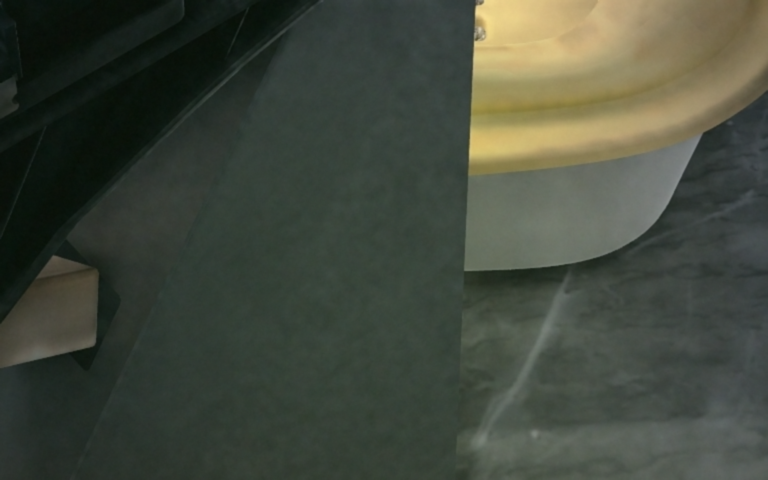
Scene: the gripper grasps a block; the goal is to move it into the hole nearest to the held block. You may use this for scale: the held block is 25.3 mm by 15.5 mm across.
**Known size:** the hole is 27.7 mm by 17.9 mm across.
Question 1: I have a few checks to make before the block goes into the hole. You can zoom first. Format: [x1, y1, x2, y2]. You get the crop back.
[0, 150, 320, 470]
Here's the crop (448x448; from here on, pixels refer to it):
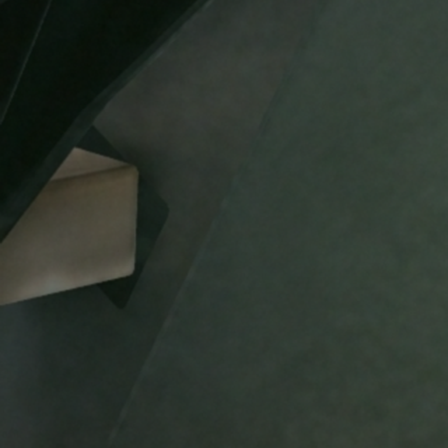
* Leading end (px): (76, 200)
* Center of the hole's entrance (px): (89, 199)
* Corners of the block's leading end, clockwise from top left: (16, 126), (141, 164), (137, 276), (13, 234)
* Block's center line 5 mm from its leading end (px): (48, 206)
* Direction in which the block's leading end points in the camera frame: [0.64, -0.14, 0.76]
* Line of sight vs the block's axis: 49°
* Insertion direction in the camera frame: [0.65, -0.05, 0.76]
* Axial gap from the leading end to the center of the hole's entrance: 2.2 mm
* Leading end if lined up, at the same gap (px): (77, 200)
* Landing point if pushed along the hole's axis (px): (88, 199)
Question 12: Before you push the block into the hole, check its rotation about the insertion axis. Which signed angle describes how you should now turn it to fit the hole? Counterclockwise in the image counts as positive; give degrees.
-25°
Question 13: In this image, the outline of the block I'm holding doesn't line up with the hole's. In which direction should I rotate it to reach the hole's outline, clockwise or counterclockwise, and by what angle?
Clockwise, 25°.
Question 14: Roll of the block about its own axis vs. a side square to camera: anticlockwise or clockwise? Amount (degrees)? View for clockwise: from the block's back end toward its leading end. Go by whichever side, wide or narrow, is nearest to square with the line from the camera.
20° clockwise
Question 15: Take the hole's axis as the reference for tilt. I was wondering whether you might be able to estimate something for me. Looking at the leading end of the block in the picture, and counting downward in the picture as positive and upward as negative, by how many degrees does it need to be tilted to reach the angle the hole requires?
+5°
